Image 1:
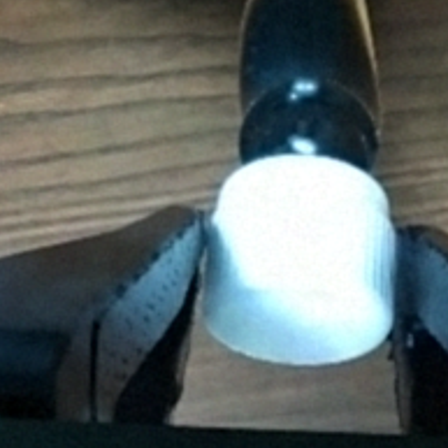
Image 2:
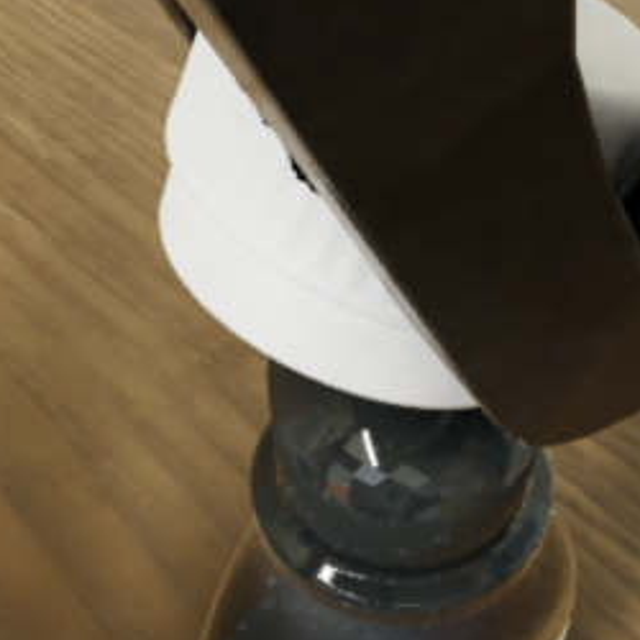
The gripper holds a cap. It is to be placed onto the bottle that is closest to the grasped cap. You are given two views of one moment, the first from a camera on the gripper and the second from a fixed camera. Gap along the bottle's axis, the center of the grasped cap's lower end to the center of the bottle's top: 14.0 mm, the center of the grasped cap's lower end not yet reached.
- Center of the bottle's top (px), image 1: (305, 186)
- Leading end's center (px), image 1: (303, 205)
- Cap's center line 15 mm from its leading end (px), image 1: (298, 287)
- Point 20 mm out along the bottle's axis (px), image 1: (302, 251)
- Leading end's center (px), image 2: (362, 273)
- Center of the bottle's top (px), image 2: (410, 371)
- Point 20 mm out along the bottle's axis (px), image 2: (422, 183)
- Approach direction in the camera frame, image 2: [-0.07, 0.62, 0.78]
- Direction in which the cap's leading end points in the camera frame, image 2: [-0.39, 0.73, 0.57]
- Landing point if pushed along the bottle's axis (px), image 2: (361, 396)
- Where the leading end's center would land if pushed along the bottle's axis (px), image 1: (306, 163)

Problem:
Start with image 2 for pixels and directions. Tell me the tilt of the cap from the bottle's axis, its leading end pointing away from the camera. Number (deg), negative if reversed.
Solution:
-13

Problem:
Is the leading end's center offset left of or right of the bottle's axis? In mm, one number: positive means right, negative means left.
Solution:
-4.0

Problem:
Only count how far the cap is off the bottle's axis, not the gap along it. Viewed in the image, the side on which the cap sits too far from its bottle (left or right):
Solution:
Left

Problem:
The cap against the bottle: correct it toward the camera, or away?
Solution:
away

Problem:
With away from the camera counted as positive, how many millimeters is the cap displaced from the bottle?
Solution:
-2.9 mm

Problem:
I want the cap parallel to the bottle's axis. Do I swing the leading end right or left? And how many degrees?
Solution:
19° right

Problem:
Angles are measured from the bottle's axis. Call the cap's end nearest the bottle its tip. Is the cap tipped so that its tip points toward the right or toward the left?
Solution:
Its tip points toward the left.

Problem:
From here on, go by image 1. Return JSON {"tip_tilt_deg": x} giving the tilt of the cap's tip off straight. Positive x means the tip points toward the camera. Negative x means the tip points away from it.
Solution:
{"tip_tilt_deg": 23}

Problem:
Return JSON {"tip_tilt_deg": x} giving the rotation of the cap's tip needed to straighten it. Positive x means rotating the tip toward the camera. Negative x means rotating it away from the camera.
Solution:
{"tip_tilt_deg": -23}
